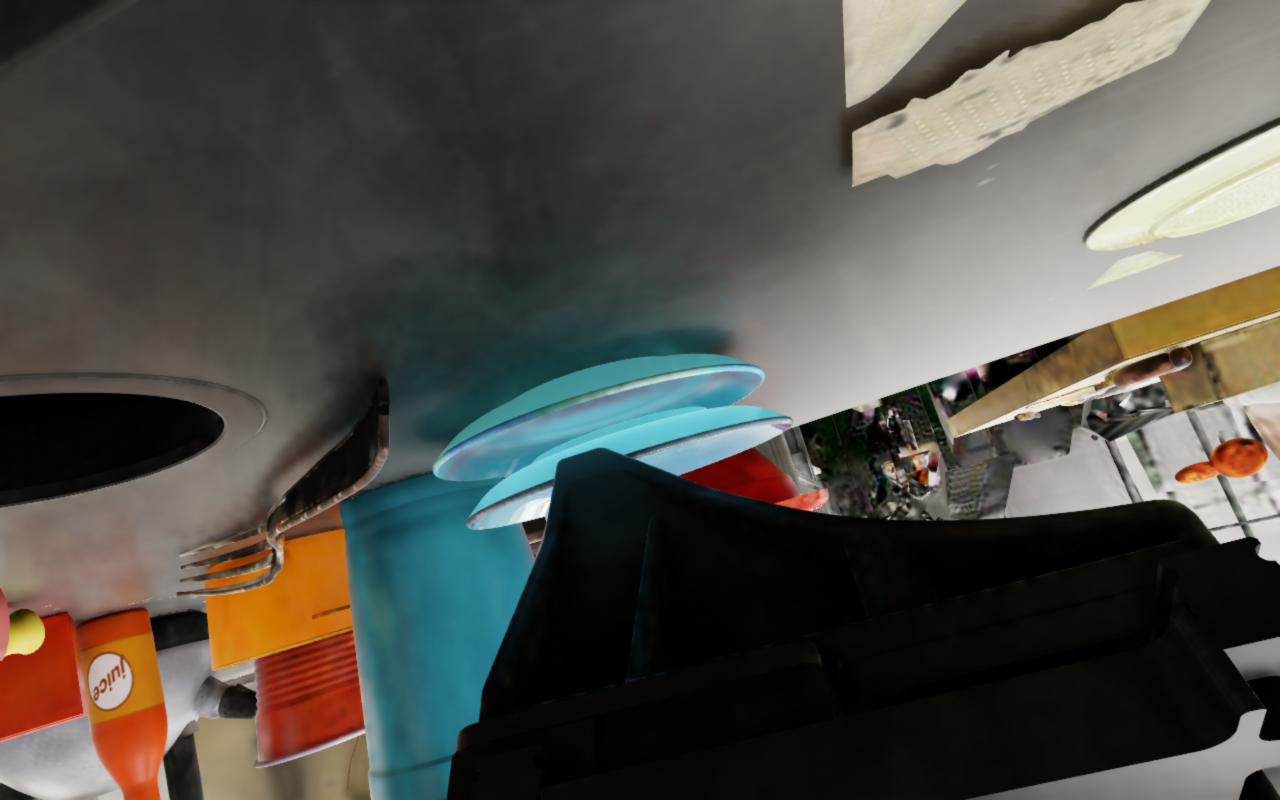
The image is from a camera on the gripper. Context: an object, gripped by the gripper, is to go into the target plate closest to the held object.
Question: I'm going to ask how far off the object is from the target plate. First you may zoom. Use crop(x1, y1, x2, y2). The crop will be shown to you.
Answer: crop(260, 150, 830, 720)
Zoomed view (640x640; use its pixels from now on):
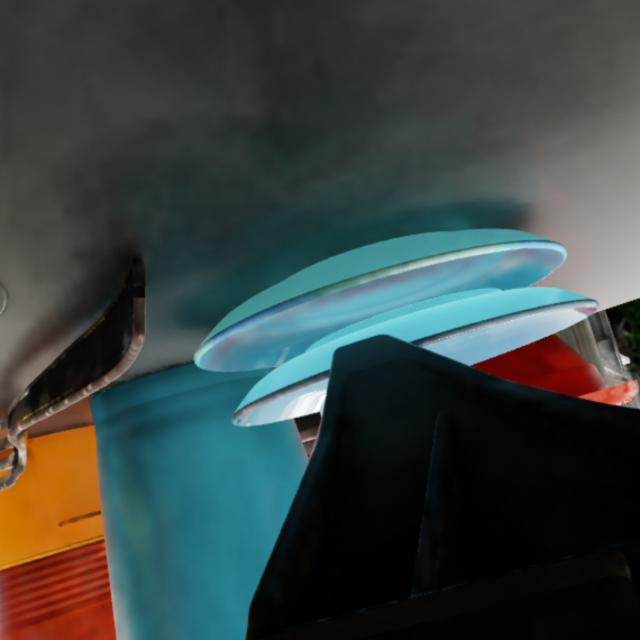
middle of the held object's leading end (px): [404, 322]
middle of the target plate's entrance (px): [385, 314]
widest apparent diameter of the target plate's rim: 368 px
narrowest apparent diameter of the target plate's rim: 60 px
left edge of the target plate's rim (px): [209, 367]
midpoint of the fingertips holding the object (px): [368, 351]
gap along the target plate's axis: 3 mm
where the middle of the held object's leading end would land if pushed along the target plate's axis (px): [401, 312]
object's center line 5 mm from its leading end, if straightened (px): [410, 340]
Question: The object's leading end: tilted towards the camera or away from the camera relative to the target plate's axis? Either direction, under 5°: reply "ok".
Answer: ok
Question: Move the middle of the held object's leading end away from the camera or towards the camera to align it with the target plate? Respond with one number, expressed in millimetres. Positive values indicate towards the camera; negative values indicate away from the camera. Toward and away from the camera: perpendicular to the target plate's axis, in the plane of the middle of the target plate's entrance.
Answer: 5
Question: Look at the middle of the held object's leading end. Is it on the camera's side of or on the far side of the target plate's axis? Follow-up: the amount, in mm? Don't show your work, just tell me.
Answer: 5 mm to the far side
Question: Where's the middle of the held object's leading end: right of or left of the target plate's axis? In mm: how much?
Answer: 4 mm right
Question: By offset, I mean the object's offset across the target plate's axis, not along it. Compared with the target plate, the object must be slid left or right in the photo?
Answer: Left
